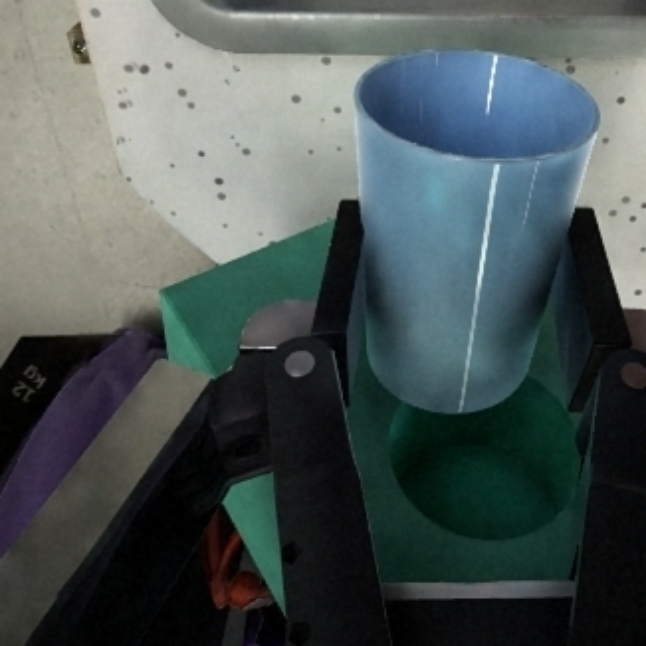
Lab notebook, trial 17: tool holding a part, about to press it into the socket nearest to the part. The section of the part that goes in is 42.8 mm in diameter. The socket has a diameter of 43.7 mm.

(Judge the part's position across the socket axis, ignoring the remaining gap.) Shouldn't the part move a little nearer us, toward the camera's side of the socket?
Yes

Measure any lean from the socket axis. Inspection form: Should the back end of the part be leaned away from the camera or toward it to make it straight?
The back end should be leaned 4° toward the camera.

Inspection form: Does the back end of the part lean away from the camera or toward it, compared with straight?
The back end leans 4° away from the camera.

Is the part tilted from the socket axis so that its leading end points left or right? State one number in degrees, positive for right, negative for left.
1

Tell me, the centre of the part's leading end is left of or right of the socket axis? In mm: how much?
11 mm left

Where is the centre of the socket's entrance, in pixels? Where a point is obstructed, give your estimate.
(485, 441)

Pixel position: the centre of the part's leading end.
(448, 348)

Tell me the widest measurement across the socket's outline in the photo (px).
195

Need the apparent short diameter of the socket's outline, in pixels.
174

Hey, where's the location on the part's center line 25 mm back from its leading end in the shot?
(458, 263)

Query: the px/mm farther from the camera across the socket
4.0

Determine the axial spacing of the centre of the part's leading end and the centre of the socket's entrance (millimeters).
13

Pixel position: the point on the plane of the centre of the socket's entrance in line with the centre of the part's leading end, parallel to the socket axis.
(444, 387)

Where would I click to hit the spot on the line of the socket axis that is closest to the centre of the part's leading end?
(492, 402)

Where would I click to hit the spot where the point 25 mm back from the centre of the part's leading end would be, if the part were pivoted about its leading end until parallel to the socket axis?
(459, 268)

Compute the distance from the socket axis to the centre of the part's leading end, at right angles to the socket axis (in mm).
17
